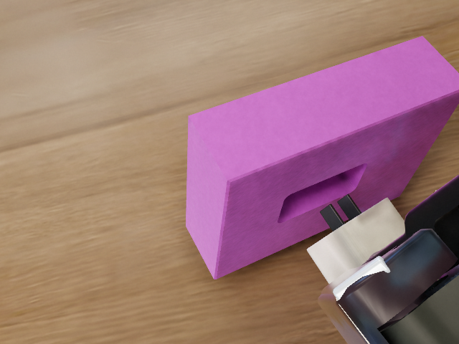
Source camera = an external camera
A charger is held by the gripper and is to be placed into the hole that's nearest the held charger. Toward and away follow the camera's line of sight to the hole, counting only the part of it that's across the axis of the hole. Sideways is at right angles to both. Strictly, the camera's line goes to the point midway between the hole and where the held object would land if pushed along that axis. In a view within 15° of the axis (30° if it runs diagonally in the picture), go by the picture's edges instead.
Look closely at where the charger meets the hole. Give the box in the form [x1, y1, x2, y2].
[240, 80, 430, 270]
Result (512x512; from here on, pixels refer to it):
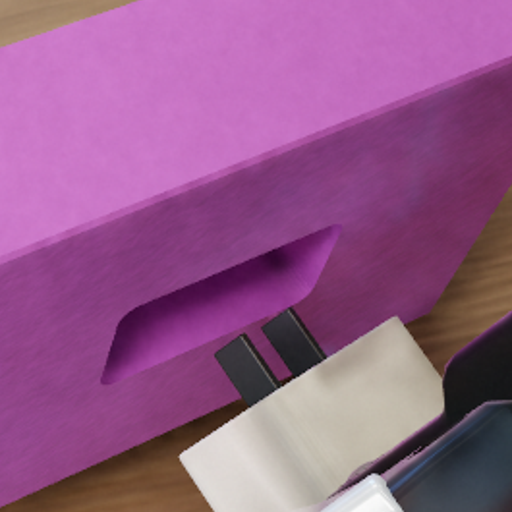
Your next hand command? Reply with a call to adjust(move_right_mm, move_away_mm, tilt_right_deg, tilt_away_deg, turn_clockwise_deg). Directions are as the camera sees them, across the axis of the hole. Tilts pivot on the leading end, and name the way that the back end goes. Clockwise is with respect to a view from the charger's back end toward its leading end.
adjust(-1.7, 3.1, 0, -16, -25)
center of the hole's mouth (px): (221, 305)
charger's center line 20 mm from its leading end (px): (336, 450)
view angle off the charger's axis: 87°
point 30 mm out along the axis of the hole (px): (340, 477)
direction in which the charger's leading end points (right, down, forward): [-0.54, -0.82, 0.21]
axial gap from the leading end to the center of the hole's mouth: 7 mm
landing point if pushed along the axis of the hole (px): (226, 292)
